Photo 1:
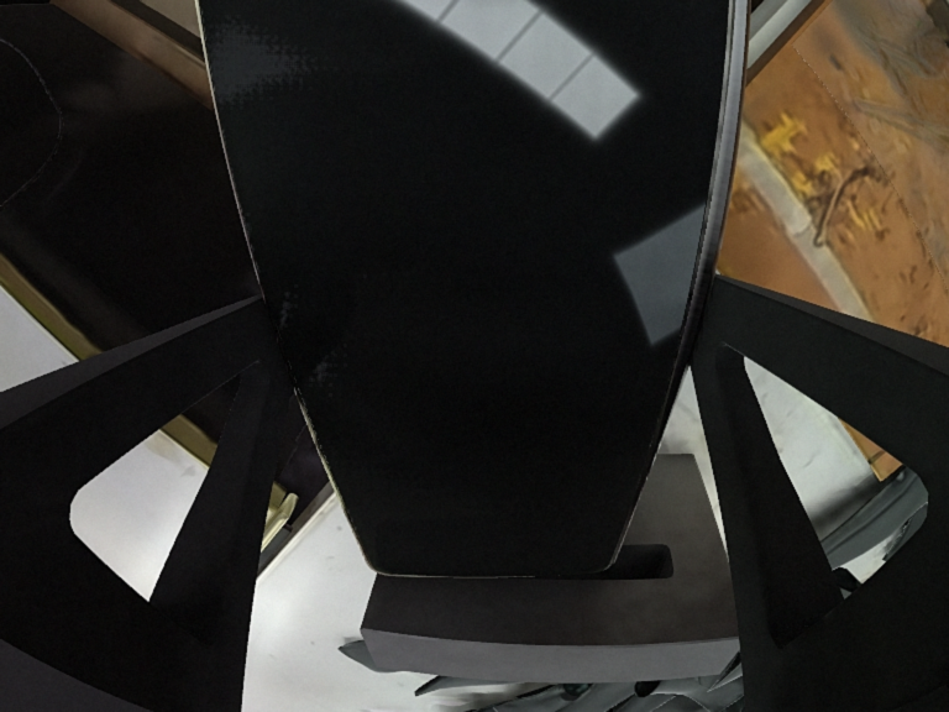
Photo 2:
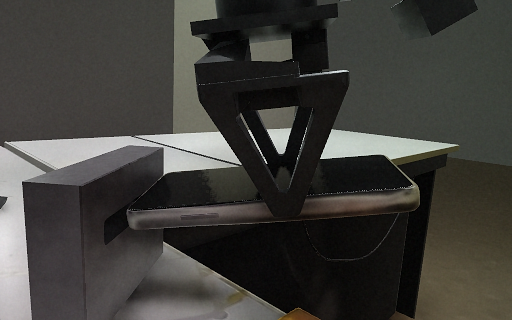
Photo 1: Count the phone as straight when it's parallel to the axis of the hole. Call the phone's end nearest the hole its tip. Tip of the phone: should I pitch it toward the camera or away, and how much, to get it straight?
Toward, 9°

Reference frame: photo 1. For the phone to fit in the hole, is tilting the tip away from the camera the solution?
No

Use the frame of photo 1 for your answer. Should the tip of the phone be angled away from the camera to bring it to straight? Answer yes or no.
no

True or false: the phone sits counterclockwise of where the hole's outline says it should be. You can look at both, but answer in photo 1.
True.

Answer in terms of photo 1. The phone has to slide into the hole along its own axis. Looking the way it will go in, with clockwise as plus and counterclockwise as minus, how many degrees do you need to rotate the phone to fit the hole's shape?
+5°

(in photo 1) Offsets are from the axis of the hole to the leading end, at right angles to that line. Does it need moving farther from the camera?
Yes.

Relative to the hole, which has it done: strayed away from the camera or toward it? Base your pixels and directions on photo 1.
toward

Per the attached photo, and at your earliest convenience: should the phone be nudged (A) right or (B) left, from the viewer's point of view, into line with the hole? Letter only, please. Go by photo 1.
A

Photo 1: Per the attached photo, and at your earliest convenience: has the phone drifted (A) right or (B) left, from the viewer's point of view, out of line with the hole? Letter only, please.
B

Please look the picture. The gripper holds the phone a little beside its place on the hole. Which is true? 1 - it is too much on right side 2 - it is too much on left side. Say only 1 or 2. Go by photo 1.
2
